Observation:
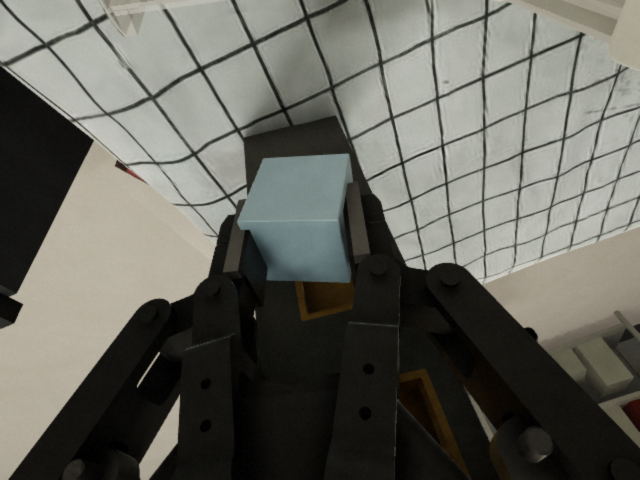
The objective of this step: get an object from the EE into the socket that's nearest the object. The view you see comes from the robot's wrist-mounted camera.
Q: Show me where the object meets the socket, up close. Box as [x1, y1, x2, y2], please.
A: [170, 130, 430, 390]
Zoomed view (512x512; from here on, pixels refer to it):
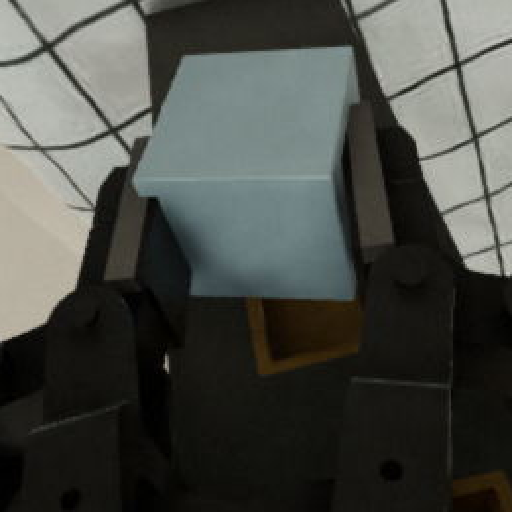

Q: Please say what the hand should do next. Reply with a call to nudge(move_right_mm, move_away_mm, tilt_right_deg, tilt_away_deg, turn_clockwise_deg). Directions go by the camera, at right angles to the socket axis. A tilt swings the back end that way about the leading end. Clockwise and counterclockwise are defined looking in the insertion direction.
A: nudge(8.8, 2.7, 2, 1, -20)

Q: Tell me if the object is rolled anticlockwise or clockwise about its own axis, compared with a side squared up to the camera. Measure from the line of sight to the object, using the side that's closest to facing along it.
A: Clockwise

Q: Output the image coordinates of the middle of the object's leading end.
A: x=283, y=231

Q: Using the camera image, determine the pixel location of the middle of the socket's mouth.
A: x=331, y=278

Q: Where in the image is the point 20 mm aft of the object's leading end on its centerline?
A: x=265, y=167

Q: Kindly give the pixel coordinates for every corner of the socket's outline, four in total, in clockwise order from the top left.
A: x=246, y=240, x=384, y=207, x=430, y=324, x=269, y=362

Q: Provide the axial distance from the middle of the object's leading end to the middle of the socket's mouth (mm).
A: 23.5

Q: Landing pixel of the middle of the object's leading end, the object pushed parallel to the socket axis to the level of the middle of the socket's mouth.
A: x=298, y=294
